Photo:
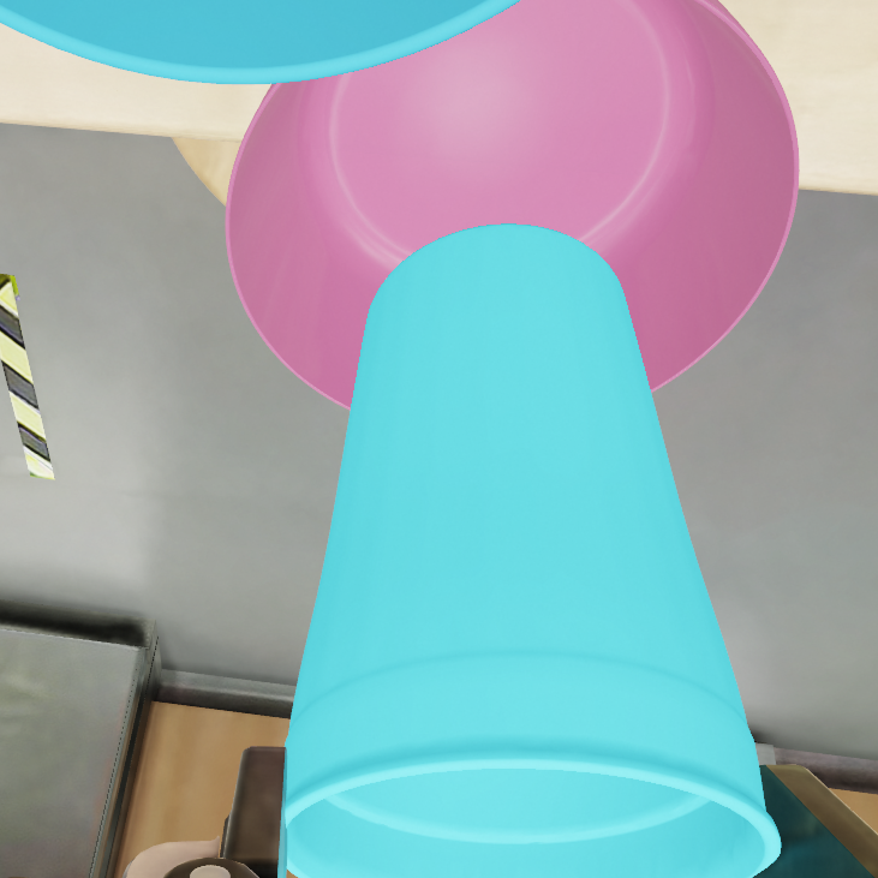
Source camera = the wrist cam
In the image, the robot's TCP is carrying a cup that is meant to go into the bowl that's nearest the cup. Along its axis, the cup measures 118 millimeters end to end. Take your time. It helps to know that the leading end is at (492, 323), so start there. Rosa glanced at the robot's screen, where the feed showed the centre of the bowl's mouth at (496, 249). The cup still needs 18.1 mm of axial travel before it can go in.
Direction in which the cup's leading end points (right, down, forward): [0.09, -0.85, 0.52]
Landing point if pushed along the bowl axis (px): (491, 269)
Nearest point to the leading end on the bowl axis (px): (497, 303)
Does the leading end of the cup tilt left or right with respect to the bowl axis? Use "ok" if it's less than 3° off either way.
ok
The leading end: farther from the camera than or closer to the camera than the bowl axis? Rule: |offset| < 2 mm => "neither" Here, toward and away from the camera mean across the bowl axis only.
Farther
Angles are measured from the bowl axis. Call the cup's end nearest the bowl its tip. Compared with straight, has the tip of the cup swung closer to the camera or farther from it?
closer
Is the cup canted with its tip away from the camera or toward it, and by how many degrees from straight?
Tip toward the camera, 2°
